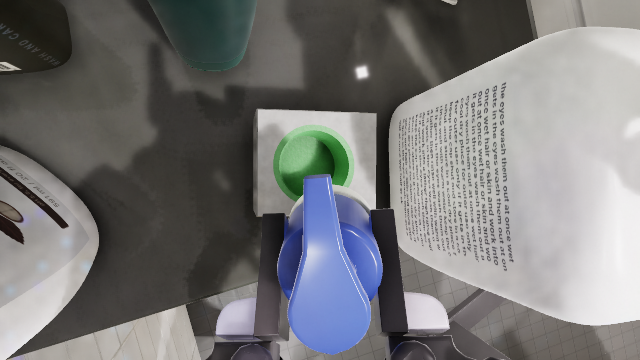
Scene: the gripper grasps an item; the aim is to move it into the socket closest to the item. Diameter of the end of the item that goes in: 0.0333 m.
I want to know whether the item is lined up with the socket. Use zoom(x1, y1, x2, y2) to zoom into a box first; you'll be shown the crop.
zoom(230, 60, 530, 360)
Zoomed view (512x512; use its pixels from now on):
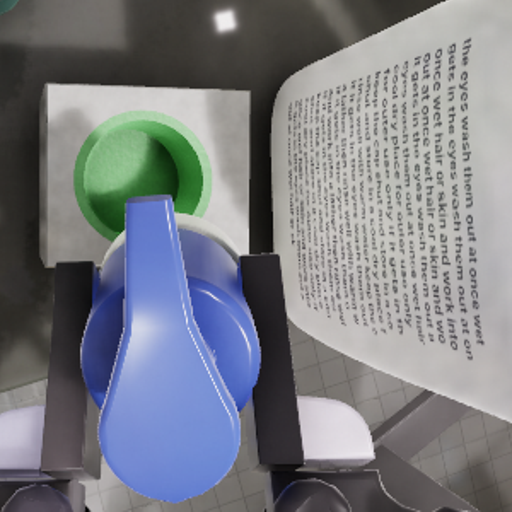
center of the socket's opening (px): [144, 180]
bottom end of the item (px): [174, 281]
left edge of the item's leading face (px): [101, 277]
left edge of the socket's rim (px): [83, 180]
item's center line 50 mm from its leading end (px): [172, 395]
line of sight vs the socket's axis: 11°
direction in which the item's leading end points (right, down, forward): [0.03, -0.24, 0.97]
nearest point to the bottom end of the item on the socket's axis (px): [178, 177]
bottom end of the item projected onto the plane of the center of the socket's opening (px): [141, 263]
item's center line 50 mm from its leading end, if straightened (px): [252, 324]
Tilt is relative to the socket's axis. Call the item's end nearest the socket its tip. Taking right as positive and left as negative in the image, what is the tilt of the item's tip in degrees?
14°
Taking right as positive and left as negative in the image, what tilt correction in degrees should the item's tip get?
-14°
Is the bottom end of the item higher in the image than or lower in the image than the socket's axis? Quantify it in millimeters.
lower, 23.6 mm
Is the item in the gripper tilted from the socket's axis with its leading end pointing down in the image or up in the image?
up
